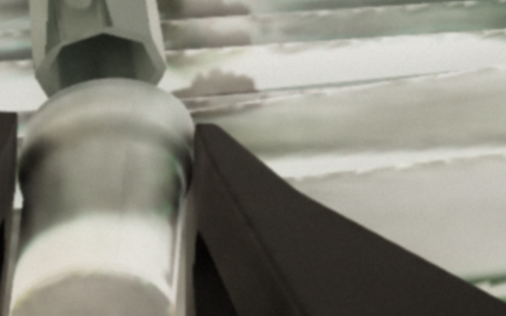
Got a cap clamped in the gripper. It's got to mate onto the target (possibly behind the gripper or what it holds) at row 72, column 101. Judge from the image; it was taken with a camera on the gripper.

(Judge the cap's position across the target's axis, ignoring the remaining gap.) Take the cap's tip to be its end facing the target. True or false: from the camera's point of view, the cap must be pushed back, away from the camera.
False
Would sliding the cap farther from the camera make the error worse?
Yes
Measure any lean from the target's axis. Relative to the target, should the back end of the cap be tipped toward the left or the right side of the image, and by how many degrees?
Toward the right side, 9 degrees
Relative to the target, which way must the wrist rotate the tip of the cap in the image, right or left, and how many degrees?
Left, 9 degrees
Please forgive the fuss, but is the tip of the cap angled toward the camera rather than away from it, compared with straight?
No
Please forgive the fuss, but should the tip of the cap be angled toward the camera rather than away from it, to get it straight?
Yes
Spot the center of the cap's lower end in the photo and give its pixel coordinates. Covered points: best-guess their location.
(109,135)
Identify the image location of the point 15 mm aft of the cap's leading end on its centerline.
(101,223)
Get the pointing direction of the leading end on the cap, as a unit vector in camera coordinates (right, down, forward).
[0.00, -0.60, 0.80]
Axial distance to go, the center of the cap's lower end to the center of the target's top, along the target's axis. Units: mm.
9 mm
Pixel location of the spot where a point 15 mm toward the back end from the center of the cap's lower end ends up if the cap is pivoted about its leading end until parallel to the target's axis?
(122,230)
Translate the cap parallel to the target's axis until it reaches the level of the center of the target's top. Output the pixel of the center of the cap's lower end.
(103,86)
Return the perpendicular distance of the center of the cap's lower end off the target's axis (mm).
3
